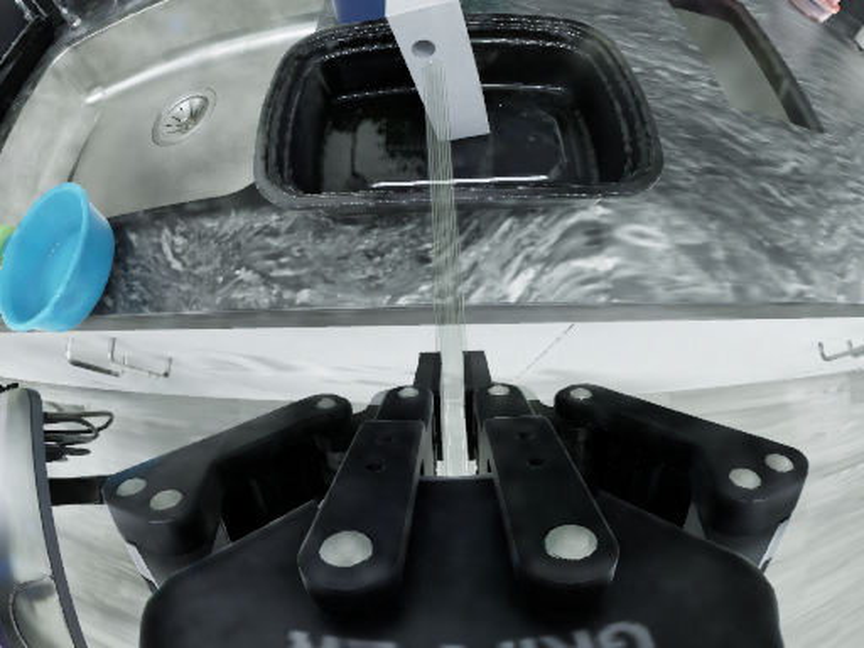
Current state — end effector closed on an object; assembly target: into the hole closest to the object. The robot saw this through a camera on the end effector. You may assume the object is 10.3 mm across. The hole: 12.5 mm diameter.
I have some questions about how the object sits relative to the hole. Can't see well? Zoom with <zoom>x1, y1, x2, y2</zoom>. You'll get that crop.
<zoom>320, 0, 490, 170</zoom>
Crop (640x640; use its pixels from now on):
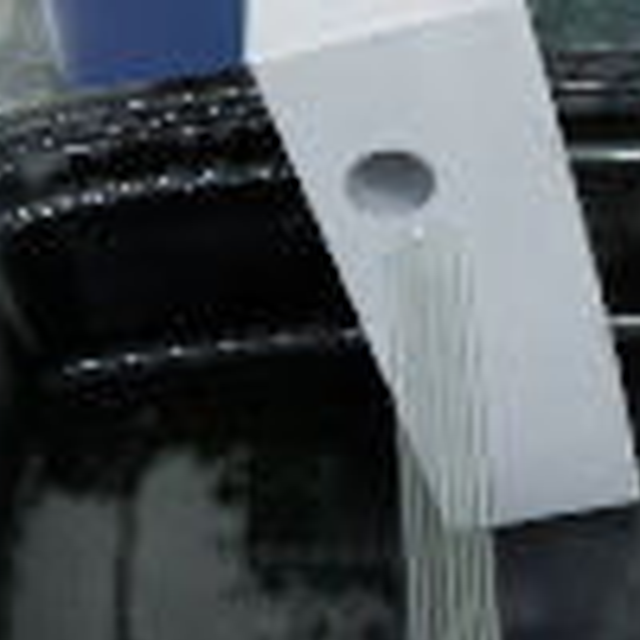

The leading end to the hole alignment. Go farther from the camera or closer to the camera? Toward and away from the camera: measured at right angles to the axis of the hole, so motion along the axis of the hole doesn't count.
closer

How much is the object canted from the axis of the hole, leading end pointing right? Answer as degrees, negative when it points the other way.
0.7

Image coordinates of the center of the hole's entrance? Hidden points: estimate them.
(389, 184)

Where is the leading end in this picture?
(426, 251)

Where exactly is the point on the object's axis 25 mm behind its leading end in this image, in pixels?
(435, 373)

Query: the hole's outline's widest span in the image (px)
93

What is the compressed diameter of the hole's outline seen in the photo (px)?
68

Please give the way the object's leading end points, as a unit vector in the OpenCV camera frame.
[-0.04, -0.96, 0.28]

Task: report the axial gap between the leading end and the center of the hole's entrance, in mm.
14

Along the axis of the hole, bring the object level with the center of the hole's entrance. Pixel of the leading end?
(421, 192)

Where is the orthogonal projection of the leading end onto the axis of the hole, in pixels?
(394, 243)
